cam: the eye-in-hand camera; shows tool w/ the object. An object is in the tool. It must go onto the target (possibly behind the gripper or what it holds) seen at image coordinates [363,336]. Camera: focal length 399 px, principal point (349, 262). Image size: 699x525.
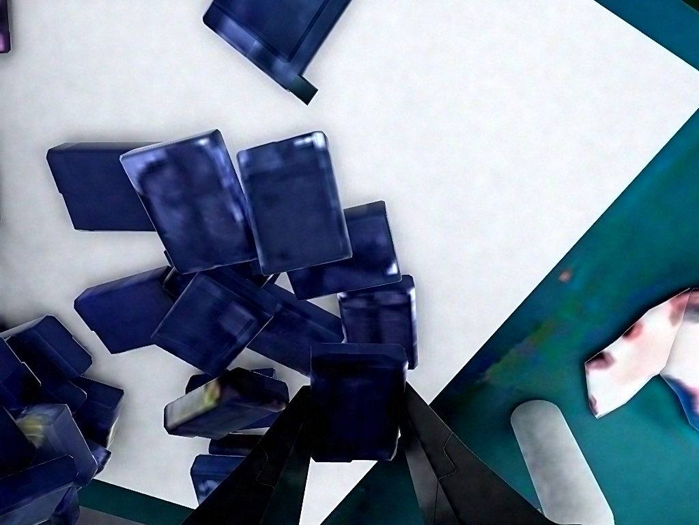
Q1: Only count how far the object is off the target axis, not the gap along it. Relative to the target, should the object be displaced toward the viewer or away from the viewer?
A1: Toward the viewer
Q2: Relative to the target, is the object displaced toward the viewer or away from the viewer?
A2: Away from the viewer
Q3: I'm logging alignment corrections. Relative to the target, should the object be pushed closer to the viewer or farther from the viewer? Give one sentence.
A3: It should be pushed closer to the viewer.
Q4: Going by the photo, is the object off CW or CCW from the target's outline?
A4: It's off 9° CW.
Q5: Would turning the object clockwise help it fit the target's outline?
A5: No.
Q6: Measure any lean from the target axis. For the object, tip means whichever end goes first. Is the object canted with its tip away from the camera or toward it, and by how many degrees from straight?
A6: Tip away from the camera, 5°
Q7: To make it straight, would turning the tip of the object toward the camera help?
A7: Yes
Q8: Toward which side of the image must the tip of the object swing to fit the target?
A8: Right
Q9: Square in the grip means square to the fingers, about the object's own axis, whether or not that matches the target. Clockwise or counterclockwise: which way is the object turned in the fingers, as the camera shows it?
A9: clockwise
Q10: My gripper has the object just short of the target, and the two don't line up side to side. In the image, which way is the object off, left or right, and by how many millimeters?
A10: Left, 3.3 mm
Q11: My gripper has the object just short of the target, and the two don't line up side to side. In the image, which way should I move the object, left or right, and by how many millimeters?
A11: Right, 3.3 mm
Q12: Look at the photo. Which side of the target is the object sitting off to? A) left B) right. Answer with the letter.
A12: A
